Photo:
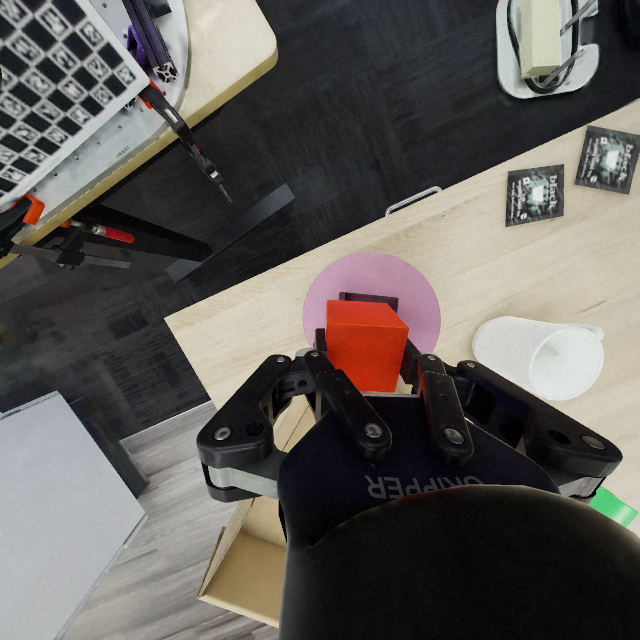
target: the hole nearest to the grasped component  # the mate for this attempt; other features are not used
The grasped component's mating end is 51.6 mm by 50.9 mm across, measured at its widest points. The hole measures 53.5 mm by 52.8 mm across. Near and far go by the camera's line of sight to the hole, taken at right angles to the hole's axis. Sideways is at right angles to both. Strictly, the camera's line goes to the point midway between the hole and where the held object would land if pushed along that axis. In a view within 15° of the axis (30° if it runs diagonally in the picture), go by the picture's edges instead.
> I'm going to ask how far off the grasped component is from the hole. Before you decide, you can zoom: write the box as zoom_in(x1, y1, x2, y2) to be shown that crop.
zoom_in(320, 260, 440, 380)
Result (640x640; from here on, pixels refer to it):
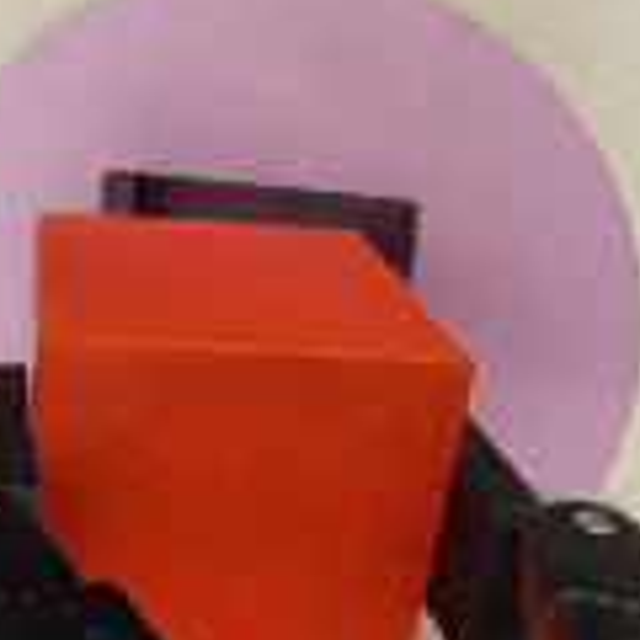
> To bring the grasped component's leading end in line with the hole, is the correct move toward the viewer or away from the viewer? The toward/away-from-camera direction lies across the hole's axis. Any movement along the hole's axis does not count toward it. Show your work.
Leading end at (179, 366), hole at (238, 335)
Gap along the axis ≈ 14.7 mm
Pushed straight in, it lands at (194, 344)
Its miss has a component of 30.3 px away from the viewer
Scale that way ≈ 5.51 px/mm
Offset = 30.3 / 5.51 = 5.5 mm
Answer: toward
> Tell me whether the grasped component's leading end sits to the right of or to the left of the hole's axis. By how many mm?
5.6 mm left
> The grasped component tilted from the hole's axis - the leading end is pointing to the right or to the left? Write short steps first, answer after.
Leading end at (179, 366)
50 mm back along its center line: (224, 528)
If it were straight, that would be at (108, 471)
The difference has a component of 129.2 px to the right
At about 8.14 px/mm, that's 129.2 / 8.14 = 15.9 mm
Its back end leans asin(15.9 / 50) = 19° that way, so its leading end points to the left
Answer: left
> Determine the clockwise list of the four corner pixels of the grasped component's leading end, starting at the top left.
(34, 208), (361, 227), (312, 510), (15, 491)
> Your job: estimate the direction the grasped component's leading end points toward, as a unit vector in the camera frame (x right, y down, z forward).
[0.03, -0.37, 0.93]
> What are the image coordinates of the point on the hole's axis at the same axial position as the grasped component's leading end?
(226, 357)
